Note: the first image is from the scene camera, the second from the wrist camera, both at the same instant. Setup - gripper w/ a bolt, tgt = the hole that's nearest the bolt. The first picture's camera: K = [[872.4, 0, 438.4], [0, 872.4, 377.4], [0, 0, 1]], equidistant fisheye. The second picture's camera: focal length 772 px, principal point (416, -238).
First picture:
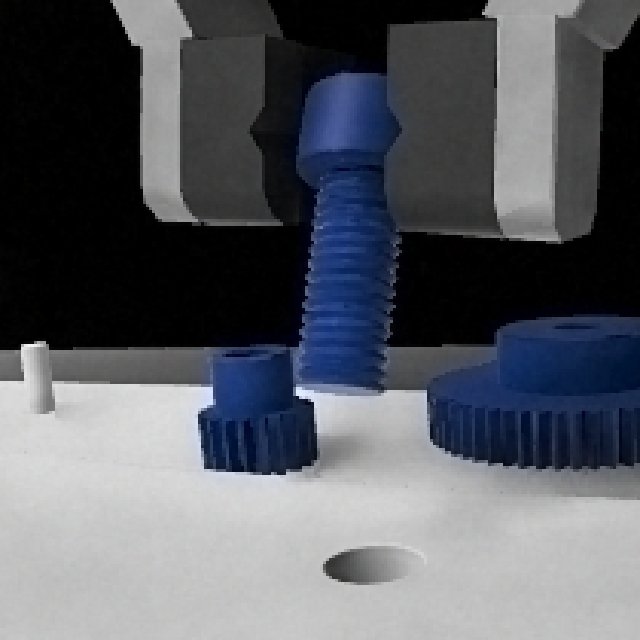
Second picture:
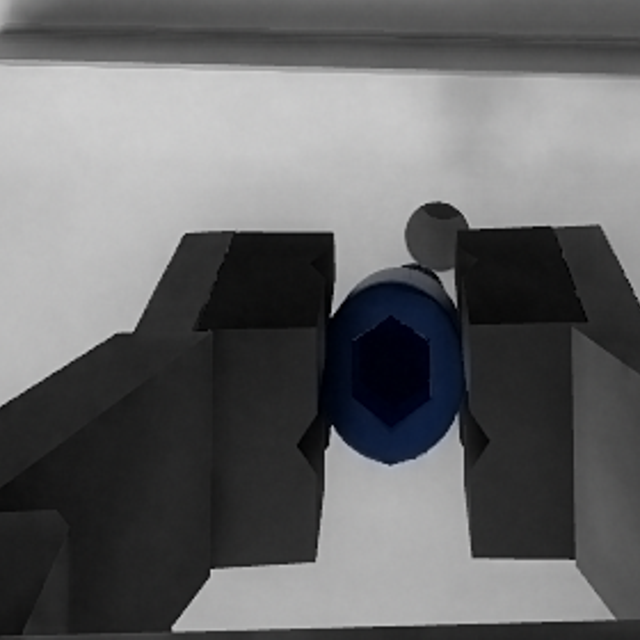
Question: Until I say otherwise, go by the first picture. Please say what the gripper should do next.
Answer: Tilt the bolt's tail end 10° left and 18° towards the camera, pivoting on its leading end. Shift the bolt 1.7 mm right and 1.3 mm towards the camera. Then guide it straight in.
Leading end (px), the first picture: (339, 390)
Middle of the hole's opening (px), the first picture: (373, 562)
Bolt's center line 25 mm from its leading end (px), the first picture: (369, 129)
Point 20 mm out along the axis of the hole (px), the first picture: (355, 346)
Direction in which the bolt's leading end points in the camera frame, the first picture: [-0.09, 0.99, -0.14]
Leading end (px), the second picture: (413, 303)
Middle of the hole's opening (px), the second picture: (438, 236)
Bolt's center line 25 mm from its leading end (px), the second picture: (393, 360)
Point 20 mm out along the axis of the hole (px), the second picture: (428, 330)
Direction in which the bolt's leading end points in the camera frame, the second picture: [0.07, 0.43, 0.90]
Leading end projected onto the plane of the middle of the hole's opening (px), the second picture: (423, 233)
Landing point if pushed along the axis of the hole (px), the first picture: (355, 558)
